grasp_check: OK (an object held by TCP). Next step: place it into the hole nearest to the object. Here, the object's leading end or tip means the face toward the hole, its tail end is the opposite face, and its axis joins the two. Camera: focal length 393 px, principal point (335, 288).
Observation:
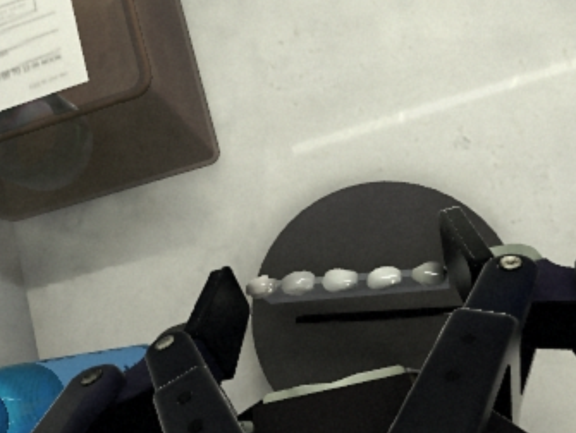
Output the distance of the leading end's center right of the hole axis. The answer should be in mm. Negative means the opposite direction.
-11.6
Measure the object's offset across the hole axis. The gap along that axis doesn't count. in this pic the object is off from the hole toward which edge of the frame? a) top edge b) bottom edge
a
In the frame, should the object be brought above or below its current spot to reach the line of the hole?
Below
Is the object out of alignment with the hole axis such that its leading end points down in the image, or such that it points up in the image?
down
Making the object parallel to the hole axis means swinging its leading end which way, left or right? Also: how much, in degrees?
left, 8°
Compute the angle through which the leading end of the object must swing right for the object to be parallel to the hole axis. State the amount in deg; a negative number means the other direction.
-8
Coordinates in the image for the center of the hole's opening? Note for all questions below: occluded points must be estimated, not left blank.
(383, 315)
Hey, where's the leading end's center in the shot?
(355, 294)
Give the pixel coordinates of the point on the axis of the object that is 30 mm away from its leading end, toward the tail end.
(338, 280)
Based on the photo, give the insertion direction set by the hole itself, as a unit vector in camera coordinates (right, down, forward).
[0.11, 0.04, 0.99]
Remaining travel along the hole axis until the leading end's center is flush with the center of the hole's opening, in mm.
Unclear from nearly end-on: roughly 0 to 14 mm. A look from the side would settle it.
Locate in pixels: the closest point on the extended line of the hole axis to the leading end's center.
(383, 315)
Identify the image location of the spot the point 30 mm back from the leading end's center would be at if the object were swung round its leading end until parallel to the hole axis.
(349, 291)
